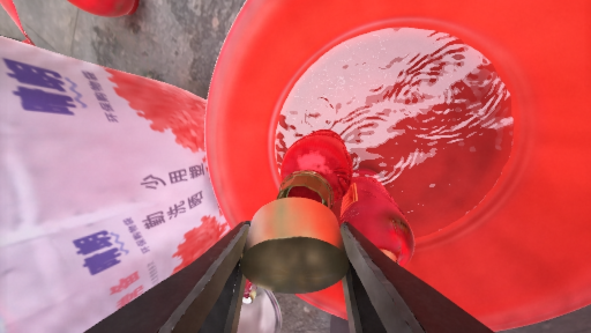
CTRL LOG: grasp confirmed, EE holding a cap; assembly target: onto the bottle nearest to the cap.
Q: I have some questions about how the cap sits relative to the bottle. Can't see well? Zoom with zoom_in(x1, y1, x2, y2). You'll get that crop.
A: zoom_in(230, 150, 400, 320)
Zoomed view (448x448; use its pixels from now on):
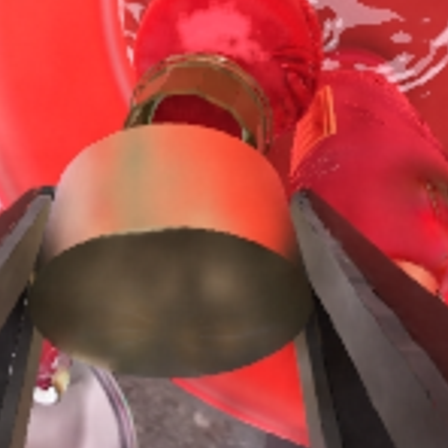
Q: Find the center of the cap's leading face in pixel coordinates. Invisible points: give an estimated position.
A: [170, 206]
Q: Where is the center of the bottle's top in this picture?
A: [186, 155]
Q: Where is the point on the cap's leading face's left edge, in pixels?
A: [57, 187]
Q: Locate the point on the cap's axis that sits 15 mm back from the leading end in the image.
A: [169, 275]
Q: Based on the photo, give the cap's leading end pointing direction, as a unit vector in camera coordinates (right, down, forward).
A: [0.00, -0.54, 0.84]
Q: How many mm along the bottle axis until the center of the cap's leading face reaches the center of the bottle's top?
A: 35.3 mm
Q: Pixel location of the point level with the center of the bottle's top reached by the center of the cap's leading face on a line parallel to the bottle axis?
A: [201, 125]
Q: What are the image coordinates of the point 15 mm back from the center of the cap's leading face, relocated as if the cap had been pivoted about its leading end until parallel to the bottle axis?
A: [149, 260]
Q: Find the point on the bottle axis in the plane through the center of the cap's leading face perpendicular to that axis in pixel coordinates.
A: [152, 242]
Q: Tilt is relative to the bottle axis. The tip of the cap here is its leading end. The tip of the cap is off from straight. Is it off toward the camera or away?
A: toward
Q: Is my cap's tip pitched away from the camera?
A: No.
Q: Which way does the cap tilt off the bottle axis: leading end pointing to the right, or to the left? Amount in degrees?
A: 17° left
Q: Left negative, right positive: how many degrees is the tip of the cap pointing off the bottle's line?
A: -17°
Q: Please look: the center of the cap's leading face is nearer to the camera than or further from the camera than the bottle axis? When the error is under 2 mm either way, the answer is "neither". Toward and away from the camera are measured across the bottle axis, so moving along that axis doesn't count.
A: nearer
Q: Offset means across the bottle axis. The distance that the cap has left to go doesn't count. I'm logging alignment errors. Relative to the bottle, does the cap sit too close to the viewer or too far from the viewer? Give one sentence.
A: It sits too close to the viewer.
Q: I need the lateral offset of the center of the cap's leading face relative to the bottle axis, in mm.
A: 10.9
